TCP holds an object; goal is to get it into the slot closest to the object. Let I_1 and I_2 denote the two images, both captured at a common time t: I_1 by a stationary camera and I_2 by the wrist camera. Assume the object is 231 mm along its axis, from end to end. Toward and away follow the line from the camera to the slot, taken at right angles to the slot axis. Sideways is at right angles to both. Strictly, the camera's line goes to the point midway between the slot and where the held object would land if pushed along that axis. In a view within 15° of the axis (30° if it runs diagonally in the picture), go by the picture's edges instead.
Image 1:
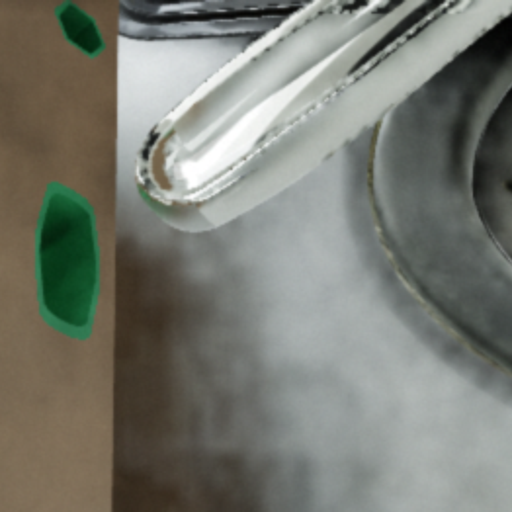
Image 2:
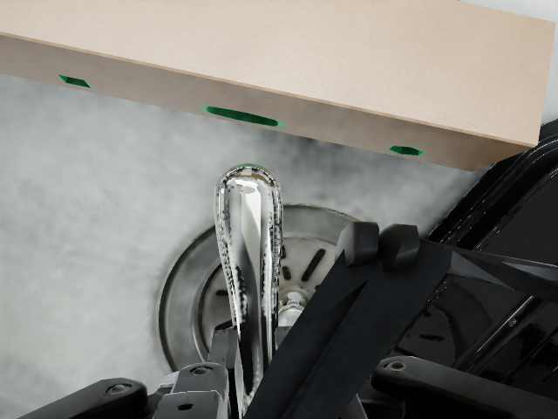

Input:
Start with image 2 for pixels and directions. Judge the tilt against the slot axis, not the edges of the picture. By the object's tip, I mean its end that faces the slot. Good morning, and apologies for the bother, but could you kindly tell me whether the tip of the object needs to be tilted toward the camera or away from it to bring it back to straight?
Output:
Away
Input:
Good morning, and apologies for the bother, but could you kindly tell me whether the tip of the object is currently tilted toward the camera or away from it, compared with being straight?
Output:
Toward
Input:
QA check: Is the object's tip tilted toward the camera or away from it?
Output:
The tip is tilted 9° toward the camera.
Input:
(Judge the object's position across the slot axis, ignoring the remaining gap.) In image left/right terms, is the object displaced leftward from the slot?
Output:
No
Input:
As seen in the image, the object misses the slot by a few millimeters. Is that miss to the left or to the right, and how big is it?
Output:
To the right, 3.9 mm
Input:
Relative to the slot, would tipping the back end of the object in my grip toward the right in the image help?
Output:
No
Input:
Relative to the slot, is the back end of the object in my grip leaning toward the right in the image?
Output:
Yes
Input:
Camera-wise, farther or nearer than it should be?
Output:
Farther
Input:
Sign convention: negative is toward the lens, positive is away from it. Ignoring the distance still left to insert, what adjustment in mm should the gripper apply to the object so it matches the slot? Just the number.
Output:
-2.4
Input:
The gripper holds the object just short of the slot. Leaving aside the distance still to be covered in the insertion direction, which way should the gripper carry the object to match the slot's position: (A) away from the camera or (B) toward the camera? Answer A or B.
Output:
B
